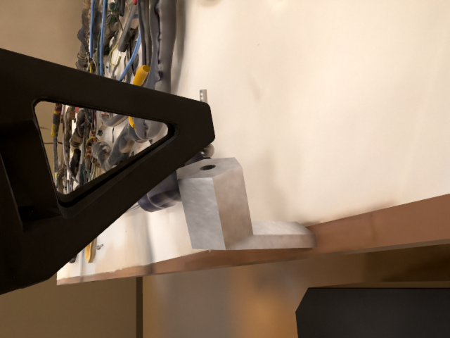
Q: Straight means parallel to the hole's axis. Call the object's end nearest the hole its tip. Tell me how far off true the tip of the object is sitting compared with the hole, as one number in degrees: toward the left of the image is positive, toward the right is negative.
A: 7°
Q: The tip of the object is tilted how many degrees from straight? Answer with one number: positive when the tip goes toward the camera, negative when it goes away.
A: +9°
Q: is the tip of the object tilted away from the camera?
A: no
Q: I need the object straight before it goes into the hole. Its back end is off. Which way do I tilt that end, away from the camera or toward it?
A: Toward the camera.
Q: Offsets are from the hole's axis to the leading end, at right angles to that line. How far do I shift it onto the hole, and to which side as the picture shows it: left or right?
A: 1 mm to the left
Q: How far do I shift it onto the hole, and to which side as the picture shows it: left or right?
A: 1 mm to the left
